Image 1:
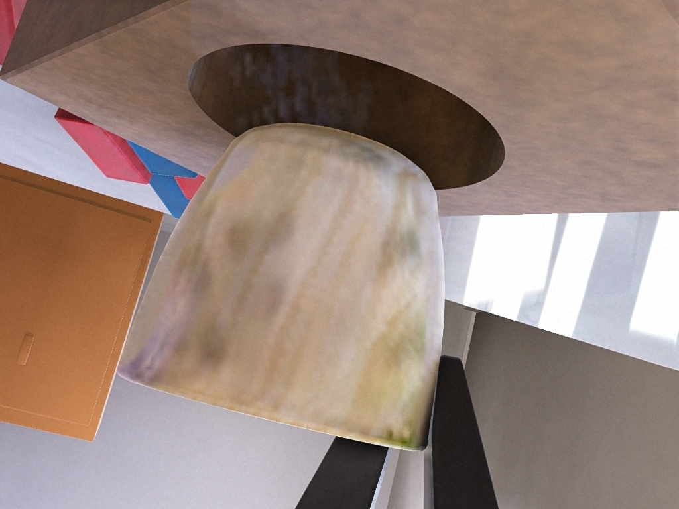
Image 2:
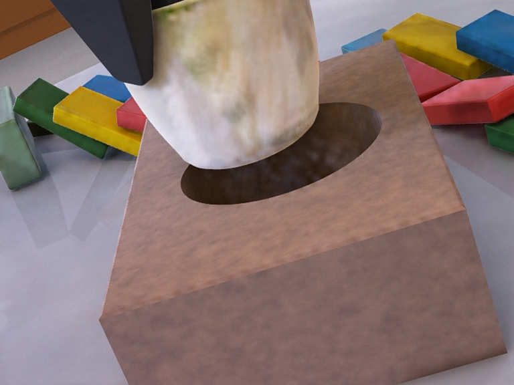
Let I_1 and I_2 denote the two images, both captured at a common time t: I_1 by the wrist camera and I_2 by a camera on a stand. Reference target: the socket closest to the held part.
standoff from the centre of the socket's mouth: 2 mm
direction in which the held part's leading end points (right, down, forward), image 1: [0.24, -0.95, 0.19]
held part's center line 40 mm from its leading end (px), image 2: [204, 10]
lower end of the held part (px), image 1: [337, 157]
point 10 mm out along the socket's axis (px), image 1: [330, 180]
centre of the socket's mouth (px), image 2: [279, 150]
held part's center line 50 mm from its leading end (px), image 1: [272, 411]
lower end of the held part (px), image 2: [253, 141]
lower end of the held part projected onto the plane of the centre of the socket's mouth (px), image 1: [339, 149]
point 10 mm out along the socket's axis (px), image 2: [268, 118]
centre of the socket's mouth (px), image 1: [344, 129]
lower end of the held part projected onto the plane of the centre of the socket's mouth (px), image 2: [256, 147]
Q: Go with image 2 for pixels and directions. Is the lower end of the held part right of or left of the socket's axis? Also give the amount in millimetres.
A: left, 6 mm
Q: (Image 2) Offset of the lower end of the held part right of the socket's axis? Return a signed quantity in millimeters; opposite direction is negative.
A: -6
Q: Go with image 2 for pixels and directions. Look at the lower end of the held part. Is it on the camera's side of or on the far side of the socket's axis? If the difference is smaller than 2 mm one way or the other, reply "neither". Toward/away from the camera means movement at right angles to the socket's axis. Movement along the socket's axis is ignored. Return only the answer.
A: far side
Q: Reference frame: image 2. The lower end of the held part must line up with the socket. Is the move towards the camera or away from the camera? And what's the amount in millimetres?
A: towards, 9 mm
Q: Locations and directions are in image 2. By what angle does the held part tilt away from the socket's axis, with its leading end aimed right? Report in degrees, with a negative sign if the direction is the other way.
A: 1
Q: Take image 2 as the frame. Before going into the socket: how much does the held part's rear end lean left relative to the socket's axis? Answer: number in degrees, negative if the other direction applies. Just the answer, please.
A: 1
